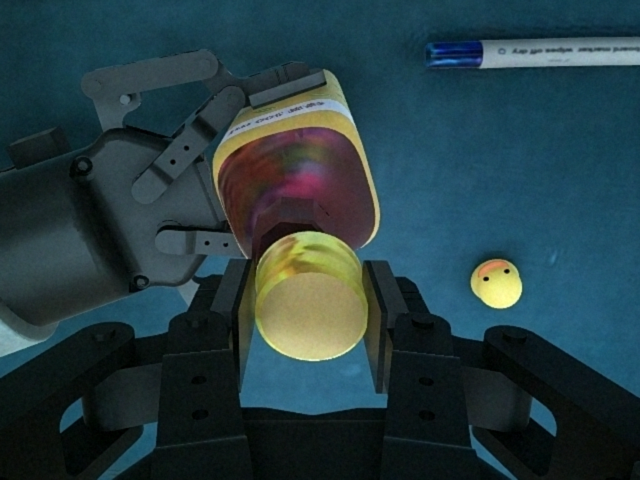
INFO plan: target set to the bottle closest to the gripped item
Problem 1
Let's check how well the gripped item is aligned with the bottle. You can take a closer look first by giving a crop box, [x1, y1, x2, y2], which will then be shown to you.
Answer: [180, 150, 400, 370]
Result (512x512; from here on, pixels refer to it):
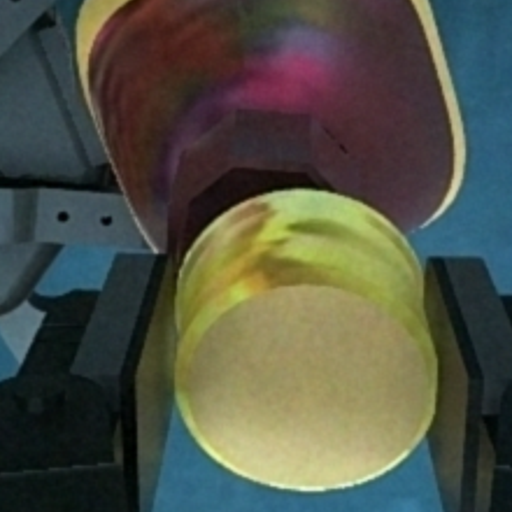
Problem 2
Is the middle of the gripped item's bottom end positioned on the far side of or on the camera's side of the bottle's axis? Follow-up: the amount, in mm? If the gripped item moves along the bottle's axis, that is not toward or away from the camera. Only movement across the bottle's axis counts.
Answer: 6.0 mm to the far side
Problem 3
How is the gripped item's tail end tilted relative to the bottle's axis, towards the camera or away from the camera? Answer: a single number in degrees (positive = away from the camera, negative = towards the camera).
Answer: -1
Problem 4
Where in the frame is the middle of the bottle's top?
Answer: (262, 248)
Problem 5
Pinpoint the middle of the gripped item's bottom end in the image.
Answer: (301, 300)
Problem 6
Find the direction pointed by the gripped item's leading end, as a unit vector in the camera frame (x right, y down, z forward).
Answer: [-0.03, -0.40, 0.92]
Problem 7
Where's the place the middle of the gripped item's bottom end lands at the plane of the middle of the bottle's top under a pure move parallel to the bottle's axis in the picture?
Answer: (301, 289)
